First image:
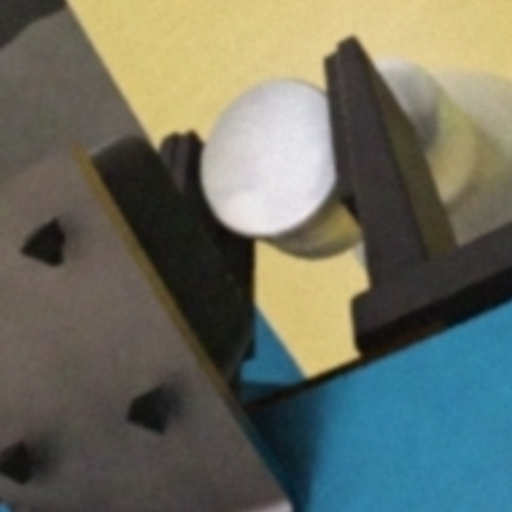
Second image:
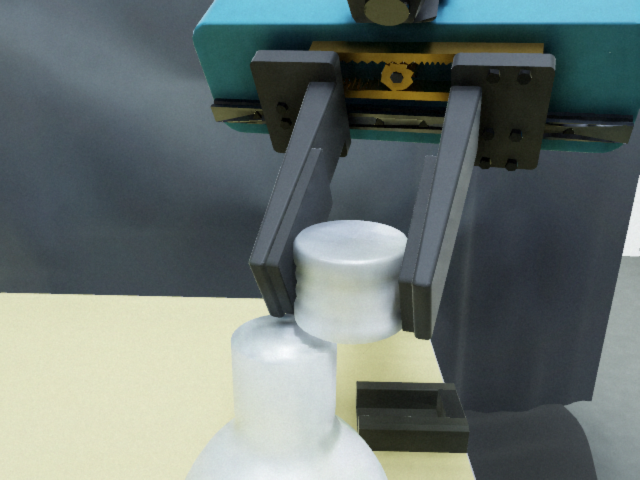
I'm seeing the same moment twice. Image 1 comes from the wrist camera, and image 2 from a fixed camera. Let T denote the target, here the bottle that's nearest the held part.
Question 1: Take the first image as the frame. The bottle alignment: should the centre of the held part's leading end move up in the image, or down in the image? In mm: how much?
up, 13.5 mm
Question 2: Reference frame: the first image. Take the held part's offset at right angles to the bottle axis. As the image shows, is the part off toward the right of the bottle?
No
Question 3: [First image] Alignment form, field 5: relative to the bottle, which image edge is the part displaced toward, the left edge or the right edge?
Left edge
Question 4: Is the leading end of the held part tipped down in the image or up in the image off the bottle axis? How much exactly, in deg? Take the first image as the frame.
down, 1 deg
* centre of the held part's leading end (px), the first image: (322, 188)
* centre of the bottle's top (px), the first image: (380, 121)
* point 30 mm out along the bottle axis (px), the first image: (319, 66)
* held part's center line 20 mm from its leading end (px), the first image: (275, 158)
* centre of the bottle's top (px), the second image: (284, 337)
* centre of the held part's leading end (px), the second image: (350, 318)
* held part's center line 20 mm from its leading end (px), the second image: (351, 246)
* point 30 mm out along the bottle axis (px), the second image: (283, 225)
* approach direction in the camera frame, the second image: [-0.01, 0.94, 0.33]
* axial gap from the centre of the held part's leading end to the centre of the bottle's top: 3.6 mm
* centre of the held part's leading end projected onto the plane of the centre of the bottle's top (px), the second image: (349, 330)
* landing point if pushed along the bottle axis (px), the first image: (329, 192)
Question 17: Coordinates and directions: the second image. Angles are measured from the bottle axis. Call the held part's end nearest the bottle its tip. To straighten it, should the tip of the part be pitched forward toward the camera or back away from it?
The tip should be pitched forward toward the camera.
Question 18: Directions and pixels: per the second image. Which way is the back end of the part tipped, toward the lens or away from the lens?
Toward the lens
